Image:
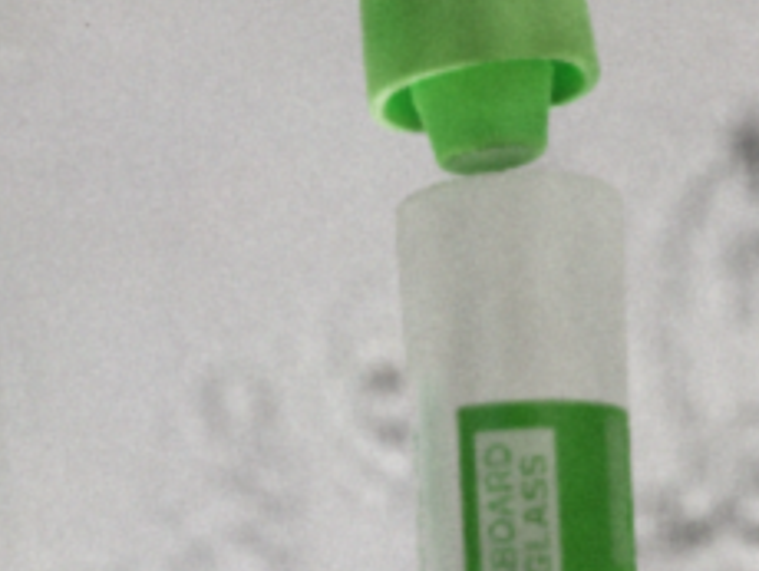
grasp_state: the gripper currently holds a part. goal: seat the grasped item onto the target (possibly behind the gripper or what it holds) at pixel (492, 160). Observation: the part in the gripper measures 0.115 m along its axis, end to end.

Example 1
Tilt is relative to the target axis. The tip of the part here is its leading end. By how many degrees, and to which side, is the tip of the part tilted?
5° to the right
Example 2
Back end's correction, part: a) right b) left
a
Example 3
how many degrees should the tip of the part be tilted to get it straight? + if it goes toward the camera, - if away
+2°
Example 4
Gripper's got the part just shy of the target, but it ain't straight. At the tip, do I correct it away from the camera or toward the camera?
Toward
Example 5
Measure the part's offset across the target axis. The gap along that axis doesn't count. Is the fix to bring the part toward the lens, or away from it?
Toward the lens, 3 mm.
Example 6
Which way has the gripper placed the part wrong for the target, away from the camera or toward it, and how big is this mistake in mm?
Away from the camera, 3 mm.
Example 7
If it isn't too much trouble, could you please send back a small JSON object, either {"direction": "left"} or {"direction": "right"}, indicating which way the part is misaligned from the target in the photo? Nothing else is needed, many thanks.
{"direction": "right"}
